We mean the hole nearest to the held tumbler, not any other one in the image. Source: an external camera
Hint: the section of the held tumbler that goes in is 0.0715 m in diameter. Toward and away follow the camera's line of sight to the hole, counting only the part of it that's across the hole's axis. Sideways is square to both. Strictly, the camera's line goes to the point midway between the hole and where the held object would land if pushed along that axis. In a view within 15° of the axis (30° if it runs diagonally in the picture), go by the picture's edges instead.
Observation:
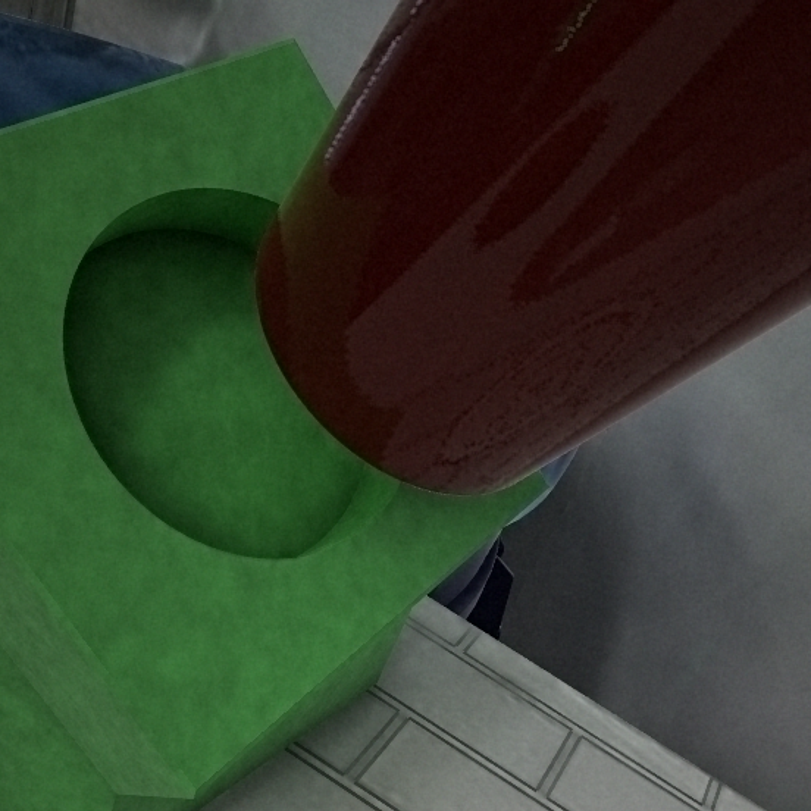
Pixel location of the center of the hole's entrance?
(261, 372)

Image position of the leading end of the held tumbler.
(414, 342)

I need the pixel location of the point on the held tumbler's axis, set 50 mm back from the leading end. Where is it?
(575, 181)

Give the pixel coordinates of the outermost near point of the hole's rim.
(102, 460)

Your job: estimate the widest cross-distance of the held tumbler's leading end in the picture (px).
356 px

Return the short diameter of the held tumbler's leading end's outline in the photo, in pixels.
230 px

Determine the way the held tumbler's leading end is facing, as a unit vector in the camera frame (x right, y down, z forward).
[-0.61, 0.38, 0.70]

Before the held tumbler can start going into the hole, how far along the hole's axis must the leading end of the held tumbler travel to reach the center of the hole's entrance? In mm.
23.8 mm

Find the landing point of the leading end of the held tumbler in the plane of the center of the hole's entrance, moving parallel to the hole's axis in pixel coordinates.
(351, 376)

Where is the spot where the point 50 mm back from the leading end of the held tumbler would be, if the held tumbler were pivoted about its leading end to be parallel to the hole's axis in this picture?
(589, 248)

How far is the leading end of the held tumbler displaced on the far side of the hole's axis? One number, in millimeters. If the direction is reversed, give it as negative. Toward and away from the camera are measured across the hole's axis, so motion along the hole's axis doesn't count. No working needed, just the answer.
19.0

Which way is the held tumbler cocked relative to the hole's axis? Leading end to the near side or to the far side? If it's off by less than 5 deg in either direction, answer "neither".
near side

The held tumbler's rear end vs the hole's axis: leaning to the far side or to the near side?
far side

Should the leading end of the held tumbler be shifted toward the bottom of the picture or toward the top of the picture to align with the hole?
up

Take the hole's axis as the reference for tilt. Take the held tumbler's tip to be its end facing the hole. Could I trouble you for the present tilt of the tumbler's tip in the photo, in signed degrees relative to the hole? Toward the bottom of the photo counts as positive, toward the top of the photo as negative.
+11.8°

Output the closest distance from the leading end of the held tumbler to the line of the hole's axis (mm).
21.3 mm
